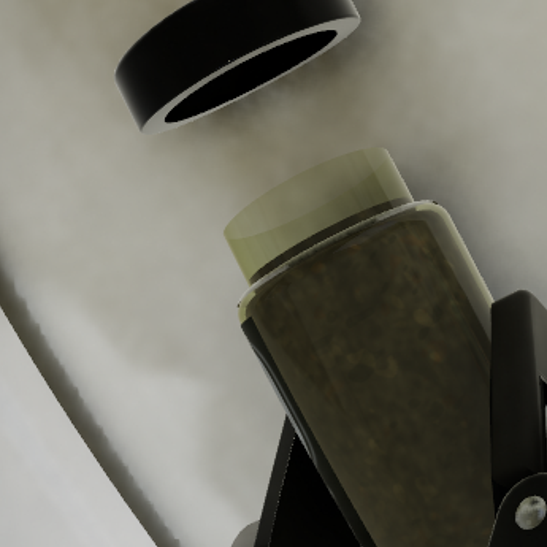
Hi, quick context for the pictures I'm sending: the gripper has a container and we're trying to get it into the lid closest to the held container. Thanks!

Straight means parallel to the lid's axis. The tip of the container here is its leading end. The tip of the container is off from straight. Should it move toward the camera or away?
toward
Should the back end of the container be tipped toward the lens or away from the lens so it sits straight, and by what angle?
Away from the lens, 15°
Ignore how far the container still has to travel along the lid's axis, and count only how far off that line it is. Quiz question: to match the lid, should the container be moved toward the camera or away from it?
Toward it
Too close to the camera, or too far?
Too far.
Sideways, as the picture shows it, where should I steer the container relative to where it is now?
Further right
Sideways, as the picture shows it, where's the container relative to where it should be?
Too far left
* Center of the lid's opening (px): (250, 76)
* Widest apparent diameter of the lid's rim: 194 px
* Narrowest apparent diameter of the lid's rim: 29 px
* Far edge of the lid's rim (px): (256, 87)
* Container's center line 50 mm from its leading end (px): (429, 430)
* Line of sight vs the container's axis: 78°
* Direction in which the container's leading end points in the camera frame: [-0.46, -0.89, -0.03]
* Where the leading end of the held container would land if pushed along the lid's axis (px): (247, 81)
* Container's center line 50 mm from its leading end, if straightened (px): (419, 410)
